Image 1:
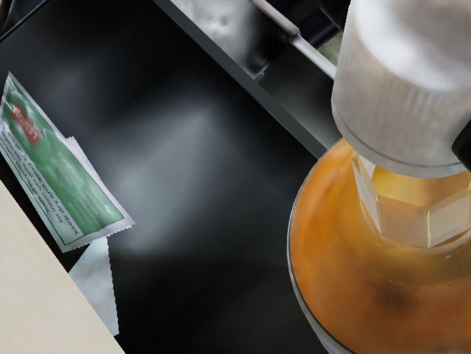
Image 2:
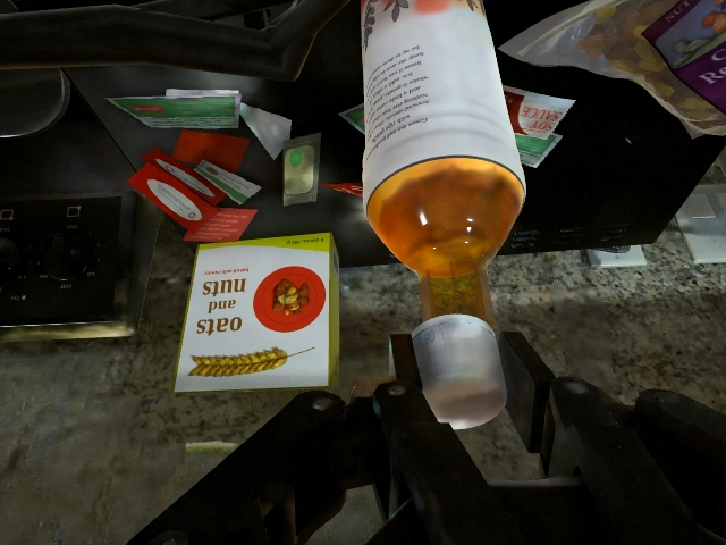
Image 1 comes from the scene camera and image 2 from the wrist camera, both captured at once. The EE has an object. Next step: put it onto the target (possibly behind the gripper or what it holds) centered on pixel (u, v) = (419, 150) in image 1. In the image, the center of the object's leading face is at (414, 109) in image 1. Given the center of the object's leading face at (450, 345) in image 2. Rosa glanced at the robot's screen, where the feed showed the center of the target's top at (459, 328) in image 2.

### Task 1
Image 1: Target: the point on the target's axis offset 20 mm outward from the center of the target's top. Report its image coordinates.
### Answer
(418, 107)

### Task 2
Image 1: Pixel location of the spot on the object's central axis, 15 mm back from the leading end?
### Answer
(432, 56)

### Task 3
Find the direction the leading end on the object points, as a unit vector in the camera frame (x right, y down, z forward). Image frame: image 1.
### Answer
[-0.06, 0.56, 0.83]

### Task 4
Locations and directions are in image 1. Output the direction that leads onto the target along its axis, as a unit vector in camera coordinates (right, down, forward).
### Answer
[0.17, 0.34, 0.93]

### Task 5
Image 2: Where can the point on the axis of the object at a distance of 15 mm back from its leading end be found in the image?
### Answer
(456, 380)

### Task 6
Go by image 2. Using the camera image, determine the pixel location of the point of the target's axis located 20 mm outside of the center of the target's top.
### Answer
(467, 382)

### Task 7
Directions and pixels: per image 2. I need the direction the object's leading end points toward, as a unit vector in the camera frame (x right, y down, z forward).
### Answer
[0.02, -0.65, 0.76]

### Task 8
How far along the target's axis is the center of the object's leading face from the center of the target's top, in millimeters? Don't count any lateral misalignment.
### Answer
7 mm

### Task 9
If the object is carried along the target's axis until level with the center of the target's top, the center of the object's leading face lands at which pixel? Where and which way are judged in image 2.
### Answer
(448, 325)

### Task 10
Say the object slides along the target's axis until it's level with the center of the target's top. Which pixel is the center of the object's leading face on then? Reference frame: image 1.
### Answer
(415, 125)

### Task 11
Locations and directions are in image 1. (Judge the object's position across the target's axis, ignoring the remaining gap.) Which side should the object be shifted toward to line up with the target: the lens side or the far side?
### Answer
the lens side

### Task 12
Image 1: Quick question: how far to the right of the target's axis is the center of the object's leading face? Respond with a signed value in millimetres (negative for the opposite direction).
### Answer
-1

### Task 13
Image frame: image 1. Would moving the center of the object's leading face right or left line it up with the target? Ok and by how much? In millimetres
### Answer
right, 1 mm

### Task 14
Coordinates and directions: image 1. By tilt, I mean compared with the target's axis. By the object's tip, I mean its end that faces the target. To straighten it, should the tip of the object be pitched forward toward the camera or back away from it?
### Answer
The tip should be pitched back away from the camera.

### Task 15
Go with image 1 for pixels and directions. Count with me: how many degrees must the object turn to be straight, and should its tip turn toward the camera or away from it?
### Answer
14 degrees, away from the camera.

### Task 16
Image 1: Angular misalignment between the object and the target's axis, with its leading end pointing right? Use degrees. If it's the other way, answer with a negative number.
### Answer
-13

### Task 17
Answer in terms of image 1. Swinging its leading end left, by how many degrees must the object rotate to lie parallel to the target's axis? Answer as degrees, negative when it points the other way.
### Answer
-13

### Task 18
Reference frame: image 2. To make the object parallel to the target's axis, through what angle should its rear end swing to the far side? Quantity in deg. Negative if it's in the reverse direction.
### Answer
19

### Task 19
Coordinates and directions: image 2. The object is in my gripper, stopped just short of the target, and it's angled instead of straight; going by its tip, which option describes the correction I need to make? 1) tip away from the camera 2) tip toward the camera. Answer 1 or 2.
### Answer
2
